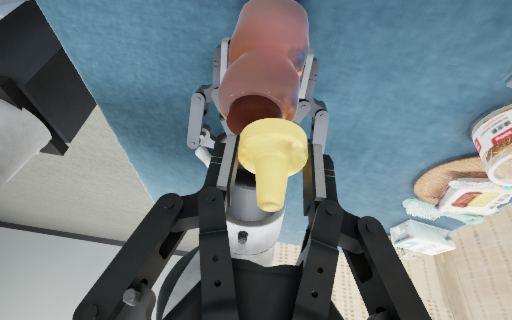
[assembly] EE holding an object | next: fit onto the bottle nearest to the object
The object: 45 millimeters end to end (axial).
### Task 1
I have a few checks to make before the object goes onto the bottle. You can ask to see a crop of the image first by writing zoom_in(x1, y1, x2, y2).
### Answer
zoom_in(160, 70, 360, 270)
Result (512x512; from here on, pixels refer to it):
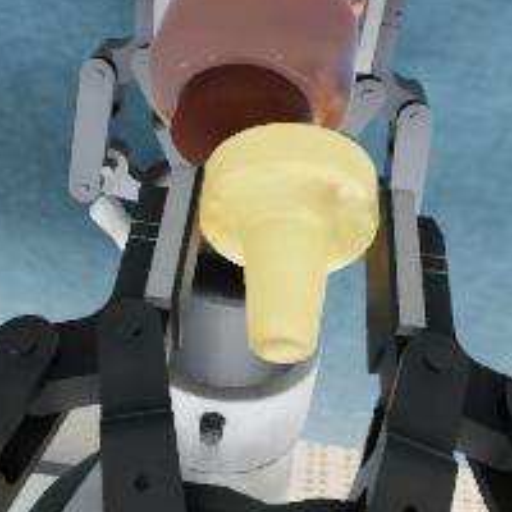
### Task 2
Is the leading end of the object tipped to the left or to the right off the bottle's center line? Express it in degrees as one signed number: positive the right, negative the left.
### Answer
-3
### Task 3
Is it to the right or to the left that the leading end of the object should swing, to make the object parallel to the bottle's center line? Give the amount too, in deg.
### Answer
Right, 3 degrees
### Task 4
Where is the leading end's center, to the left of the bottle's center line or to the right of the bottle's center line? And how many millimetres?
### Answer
Right, 14 mm
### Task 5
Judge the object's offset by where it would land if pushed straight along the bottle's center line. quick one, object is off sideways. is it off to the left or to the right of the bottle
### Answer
to the right
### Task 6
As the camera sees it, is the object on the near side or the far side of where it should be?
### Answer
the near side
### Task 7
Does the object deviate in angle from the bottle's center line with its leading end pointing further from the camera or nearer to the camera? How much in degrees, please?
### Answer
Further, 1 degree
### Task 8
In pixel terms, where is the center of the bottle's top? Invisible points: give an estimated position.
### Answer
(239, 140)
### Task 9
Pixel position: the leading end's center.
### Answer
(289, 183)
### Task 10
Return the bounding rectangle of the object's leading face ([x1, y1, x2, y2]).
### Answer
[204, 122, 376, 234]
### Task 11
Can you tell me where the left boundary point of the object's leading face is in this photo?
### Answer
(203, 173)
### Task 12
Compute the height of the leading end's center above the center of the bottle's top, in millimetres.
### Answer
15 mm
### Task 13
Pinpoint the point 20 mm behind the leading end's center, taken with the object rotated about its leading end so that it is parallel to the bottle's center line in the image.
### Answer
(280, 252)
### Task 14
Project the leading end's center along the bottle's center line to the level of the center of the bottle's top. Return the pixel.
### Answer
(295, 139)
